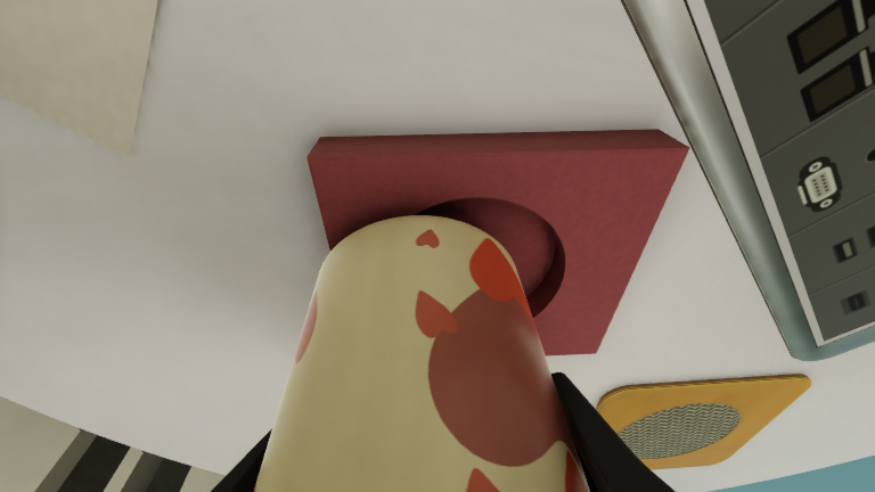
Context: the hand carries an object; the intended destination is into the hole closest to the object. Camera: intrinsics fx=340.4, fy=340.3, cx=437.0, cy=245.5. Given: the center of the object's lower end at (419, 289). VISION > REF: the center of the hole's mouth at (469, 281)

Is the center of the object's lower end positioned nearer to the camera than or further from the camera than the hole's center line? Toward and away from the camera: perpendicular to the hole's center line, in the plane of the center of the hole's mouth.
Nearer
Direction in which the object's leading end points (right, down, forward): [-0.05, -0.67, 0.74]
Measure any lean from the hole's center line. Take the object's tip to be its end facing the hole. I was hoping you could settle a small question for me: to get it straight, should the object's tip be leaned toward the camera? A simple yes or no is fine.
No
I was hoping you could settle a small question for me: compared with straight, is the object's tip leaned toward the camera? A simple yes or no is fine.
Yes
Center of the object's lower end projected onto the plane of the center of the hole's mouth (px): (419, 283)
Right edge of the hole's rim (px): (564, 272)
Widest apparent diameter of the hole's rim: 193 px
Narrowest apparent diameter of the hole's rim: 141 px
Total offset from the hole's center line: 21.2 mm
